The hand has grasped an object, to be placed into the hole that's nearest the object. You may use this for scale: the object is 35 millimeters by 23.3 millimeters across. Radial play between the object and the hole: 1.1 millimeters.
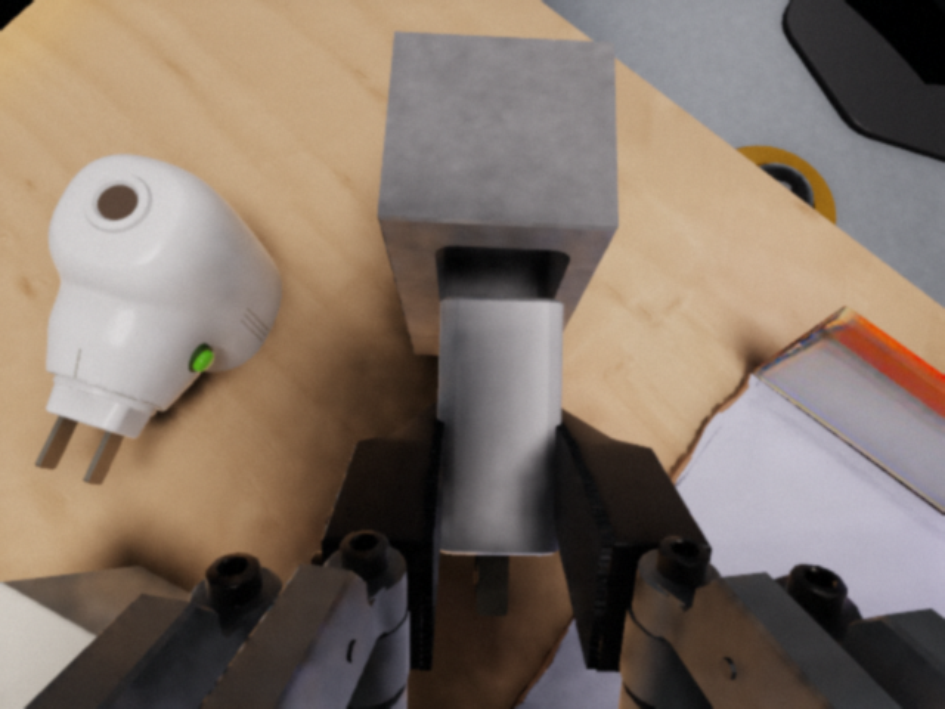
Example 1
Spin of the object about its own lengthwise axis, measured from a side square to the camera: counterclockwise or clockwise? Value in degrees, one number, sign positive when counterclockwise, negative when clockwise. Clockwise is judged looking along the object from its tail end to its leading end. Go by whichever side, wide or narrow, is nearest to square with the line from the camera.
-4
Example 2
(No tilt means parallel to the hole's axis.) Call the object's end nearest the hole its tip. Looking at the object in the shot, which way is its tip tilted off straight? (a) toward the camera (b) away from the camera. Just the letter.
a
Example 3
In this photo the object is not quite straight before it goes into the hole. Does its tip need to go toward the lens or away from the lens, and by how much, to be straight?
Away from the lens, 13°
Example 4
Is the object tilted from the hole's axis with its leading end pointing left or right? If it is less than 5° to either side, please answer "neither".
neither
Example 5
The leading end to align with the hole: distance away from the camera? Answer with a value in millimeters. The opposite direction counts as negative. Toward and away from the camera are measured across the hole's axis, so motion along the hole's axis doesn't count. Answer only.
-1.0
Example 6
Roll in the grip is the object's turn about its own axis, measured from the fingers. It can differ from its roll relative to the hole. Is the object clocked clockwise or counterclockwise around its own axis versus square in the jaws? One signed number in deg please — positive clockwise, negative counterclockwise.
1
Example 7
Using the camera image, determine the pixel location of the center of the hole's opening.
[498, 286]
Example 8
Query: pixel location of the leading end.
[497, 306]
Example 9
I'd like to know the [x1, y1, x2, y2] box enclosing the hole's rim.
[434, 244, 573, 317]
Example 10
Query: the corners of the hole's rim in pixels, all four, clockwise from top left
[434, 244], [573, 251], [546, 317], [440, 312]
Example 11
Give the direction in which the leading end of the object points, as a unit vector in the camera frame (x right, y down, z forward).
[0.02, -1.00, 0.04]
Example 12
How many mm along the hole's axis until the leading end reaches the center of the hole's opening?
4.2 mm
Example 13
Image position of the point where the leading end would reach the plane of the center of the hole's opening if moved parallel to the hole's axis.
[497, 288]
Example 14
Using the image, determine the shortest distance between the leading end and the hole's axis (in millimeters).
1.0
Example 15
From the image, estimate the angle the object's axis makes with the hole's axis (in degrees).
13
